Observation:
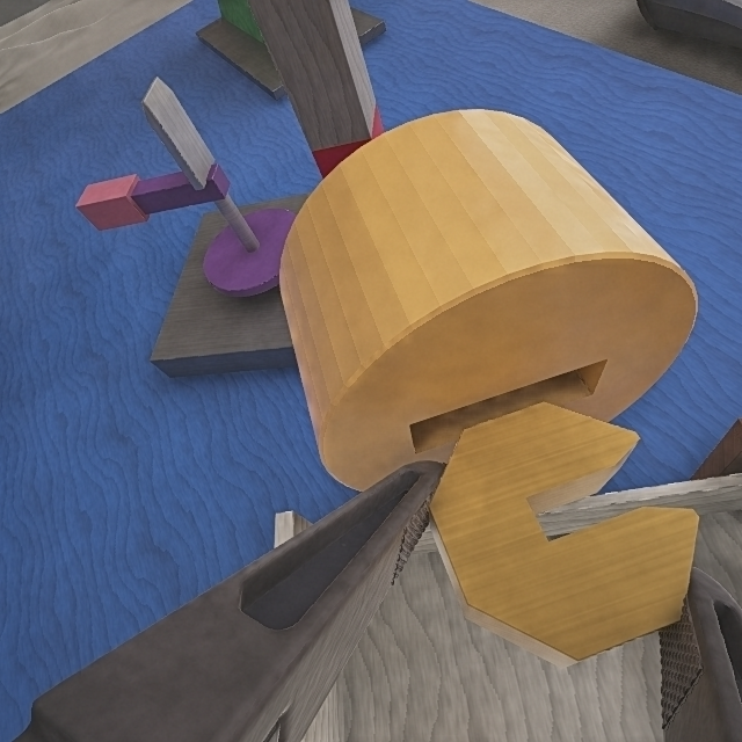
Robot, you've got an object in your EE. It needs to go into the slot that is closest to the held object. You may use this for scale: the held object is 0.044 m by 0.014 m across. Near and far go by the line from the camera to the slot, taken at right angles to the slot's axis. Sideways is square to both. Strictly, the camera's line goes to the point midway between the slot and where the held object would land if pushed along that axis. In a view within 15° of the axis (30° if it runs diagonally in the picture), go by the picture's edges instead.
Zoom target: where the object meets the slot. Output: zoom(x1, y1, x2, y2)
zoom(250, 290, 700, 740)
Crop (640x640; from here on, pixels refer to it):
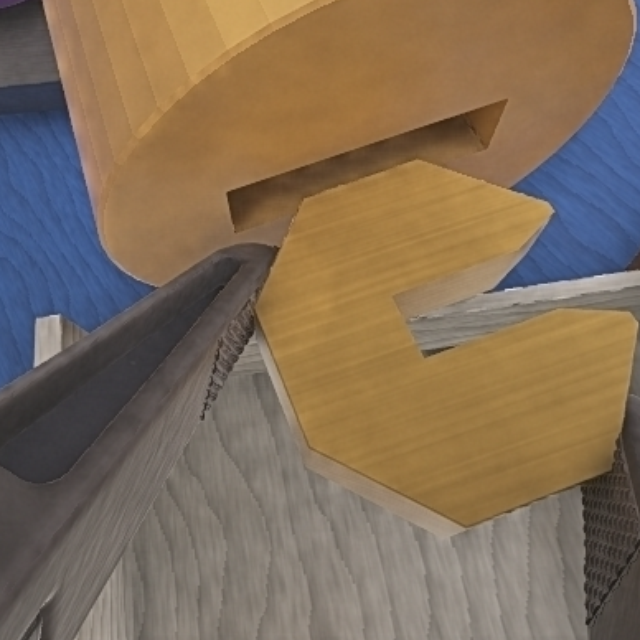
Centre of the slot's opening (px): (364, 169)
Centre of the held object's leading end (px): (356, 200)
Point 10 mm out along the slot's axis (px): (393, 223)
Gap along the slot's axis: 4.4 mm
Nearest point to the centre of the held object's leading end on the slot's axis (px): (376, 192)
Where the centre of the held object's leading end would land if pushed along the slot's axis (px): (344, 177)
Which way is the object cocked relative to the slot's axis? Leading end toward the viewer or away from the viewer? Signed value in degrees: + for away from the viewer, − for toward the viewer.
0
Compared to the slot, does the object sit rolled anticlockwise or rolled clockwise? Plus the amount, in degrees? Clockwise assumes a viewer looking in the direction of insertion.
Clockwise, 2°
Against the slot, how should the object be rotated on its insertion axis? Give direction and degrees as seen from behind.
Anticlockwise 2°
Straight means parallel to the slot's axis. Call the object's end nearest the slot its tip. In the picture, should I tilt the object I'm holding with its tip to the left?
No
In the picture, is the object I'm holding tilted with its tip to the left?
Yes
